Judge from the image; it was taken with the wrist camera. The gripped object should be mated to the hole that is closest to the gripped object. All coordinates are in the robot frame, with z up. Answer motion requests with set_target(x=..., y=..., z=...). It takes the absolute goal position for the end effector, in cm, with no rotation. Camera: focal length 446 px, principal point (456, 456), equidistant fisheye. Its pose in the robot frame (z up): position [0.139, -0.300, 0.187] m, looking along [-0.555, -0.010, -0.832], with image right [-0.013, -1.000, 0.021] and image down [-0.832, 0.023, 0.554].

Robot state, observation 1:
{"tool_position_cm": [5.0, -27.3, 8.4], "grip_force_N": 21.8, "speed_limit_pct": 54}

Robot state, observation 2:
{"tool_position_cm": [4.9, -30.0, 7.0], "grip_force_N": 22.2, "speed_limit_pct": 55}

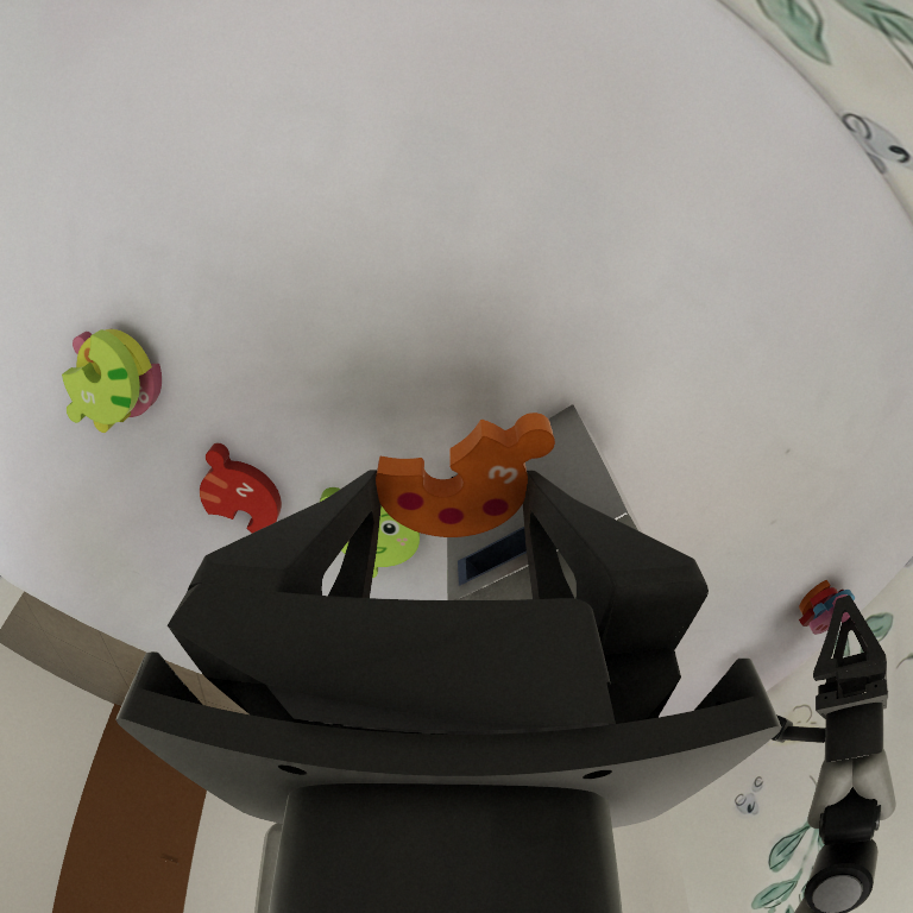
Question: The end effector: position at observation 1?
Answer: [5.0, -27.3, 8.4]
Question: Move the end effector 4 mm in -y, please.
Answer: set_target(x=4.9, y=-30.4, z=7.0)
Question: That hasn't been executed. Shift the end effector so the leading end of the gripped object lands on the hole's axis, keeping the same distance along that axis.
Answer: set_target(x=4.9, y=-30.0, z=7.0)
